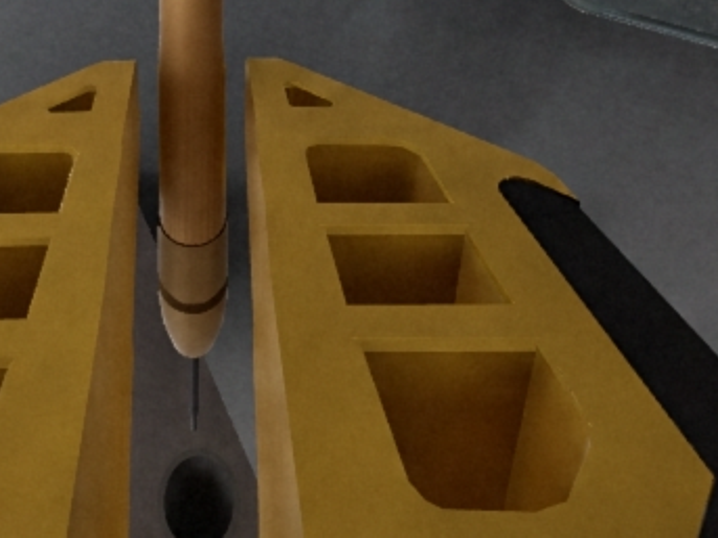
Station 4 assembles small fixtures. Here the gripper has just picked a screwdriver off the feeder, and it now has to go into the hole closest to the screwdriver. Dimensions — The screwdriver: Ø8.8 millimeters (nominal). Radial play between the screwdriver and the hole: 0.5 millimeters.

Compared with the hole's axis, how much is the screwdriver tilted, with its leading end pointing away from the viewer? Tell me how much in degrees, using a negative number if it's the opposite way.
-8
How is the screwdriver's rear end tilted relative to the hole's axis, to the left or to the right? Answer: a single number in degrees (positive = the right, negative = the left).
0
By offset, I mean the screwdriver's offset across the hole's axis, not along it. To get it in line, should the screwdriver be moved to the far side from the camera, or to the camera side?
To the camera side, 0.6 mm.
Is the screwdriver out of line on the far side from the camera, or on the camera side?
On the far side from the camera, 0.6 mm.
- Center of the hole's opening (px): (198, 500)
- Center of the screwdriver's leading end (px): (194, 428)
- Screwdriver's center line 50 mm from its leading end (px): (191, 94)
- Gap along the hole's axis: 14.6 mm
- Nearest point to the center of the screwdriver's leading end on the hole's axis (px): (197, 434)
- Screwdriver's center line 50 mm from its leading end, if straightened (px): (189, 142)
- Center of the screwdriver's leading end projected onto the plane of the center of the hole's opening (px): (195, 495)
